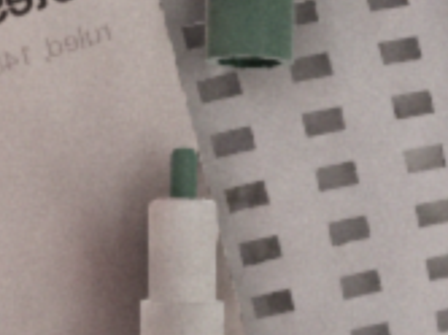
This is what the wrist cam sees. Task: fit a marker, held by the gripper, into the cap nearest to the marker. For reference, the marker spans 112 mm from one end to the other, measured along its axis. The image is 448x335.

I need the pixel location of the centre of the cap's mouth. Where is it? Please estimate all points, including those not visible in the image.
[249, 62]

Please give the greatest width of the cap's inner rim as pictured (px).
66 px

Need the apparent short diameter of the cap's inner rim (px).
10 px

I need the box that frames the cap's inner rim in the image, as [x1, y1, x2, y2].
[216, 57, 282, 67]

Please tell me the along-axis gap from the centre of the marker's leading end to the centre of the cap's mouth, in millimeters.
14.2 mm

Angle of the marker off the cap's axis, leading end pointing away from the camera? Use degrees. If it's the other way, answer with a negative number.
3

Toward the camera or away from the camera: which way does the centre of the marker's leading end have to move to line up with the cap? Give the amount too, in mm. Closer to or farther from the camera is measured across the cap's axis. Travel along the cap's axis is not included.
Hard to tell from this view: probably between 1.0 mm toward and 11.0 mm away. I'd look again from closer, or from another side.
